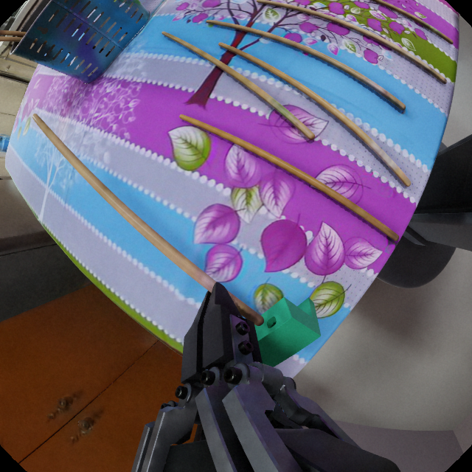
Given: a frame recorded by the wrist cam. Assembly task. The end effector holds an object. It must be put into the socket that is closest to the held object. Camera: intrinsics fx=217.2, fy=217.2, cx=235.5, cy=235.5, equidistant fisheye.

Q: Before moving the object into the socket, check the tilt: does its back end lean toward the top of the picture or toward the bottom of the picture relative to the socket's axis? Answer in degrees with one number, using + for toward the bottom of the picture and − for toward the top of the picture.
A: -4
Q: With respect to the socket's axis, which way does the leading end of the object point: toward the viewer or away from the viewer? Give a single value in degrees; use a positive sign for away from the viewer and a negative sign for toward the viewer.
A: -11
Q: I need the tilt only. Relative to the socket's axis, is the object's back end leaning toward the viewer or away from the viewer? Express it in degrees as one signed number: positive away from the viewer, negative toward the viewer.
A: 11
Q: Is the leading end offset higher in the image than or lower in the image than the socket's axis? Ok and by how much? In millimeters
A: lower, 3.4 mm
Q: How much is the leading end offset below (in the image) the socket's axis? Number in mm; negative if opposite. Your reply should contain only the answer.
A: 3.4
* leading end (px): [262, 323]
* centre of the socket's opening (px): [271, 322]
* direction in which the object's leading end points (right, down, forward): [0.75, 0.64, 0.13]
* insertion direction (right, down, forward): [0.73, 0.60, 0.33]
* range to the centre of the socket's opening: 14.4 cm
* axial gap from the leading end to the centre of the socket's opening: 4.5 mm
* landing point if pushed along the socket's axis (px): [266, 325]
